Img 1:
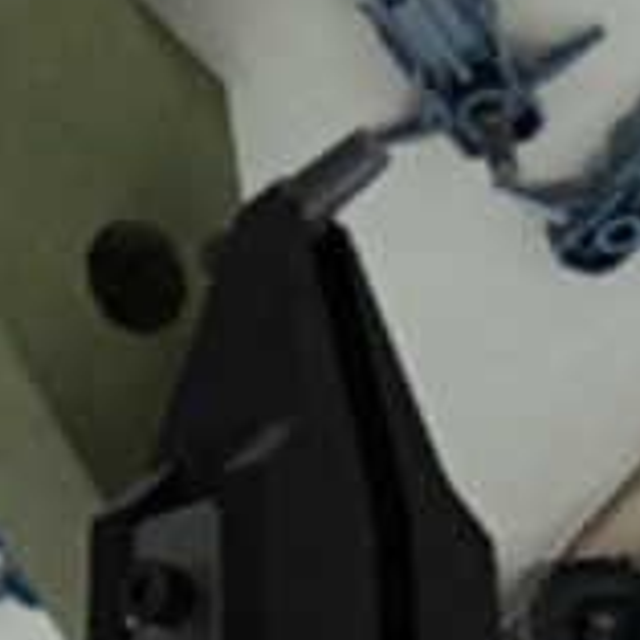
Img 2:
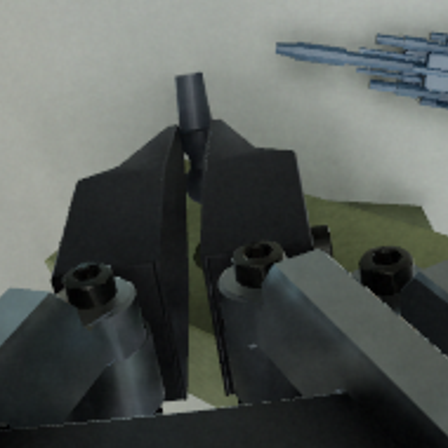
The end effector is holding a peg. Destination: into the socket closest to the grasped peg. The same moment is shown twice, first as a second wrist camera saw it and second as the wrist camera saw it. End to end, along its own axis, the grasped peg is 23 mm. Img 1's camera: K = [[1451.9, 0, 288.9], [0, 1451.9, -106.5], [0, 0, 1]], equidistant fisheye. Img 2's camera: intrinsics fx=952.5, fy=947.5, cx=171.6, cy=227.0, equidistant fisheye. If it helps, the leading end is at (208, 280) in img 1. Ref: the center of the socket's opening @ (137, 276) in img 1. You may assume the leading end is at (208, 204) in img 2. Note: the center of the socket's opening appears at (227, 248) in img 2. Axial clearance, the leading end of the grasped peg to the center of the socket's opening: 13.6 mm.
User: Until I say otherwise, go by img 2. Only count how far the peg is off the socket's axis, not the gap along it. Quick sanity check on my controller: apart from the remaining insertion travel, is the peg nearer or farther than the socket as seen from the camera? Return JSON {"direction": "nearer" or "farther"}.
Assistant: {"direction": "nearer"}

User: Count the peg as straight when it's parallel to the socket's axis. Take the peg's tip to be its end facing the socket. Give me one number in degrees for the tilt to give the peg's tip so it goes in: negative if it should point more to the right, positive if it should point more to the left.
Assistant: -12°

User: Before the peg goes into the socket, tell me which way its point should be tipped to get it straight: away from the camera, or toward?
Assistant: Away

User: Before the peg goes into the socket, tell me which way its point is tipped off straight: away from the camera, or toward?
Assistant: Toward
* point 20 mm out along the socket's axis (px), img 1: (247, 226)
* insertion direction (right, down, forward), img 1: [-0.62, 0.44, 0.65]
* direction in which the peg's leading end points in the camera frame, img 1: [-0.71, 0.65, 0.27]
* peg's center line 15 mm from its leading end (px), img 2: (195, 119)
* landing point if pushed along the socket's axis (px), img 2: (230, 261)
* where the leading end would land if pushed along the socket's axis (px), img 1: (135, 311)

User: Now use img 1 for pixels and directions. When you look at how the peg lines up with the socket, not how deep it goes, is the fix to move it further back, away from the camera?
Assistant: Yes
